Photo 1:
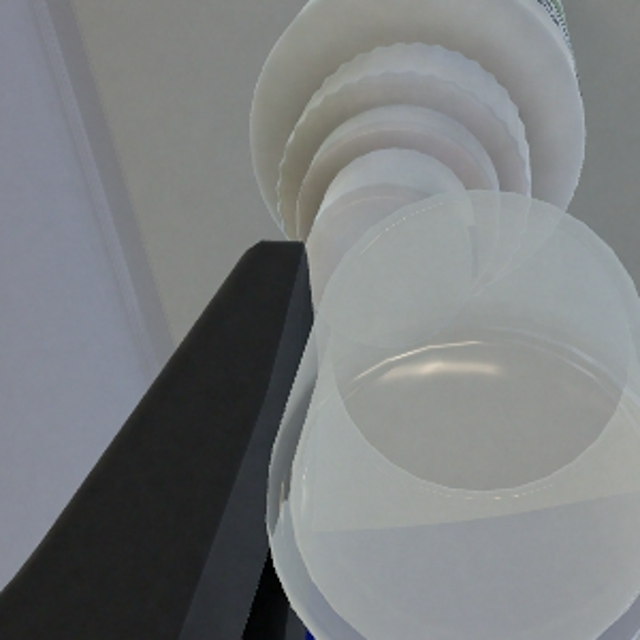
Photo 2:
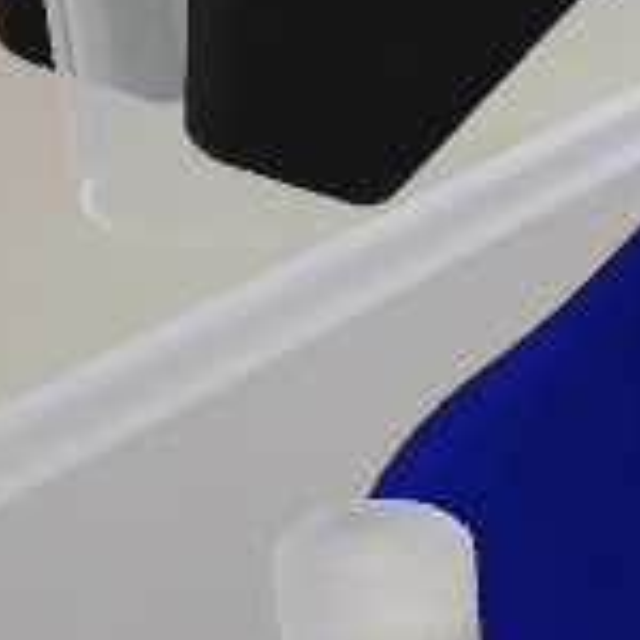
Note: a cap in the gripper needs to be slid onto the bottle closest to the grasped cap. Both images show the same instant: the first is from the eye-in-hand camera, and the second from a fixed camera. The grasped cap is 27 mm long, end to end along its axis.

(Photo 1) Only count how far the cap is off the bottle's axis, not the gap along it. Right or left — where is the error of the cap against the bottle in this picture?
Right

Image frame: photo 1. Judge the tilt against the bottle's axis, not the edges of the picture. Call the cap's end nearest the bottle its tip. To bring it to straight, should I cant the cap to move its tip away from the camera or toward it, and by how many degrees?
Tip toward the camera, 1.6°

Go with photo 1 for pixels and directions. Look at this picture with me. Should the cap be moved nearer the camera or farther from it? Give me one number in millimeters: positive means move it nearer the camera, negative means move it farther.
-3.4 mm

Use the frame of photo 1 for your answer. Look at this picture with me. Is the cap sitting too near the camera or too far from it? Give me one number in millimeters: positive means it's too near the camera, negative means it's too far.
+3.4 mm

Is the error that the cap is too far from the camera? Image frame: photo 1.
No
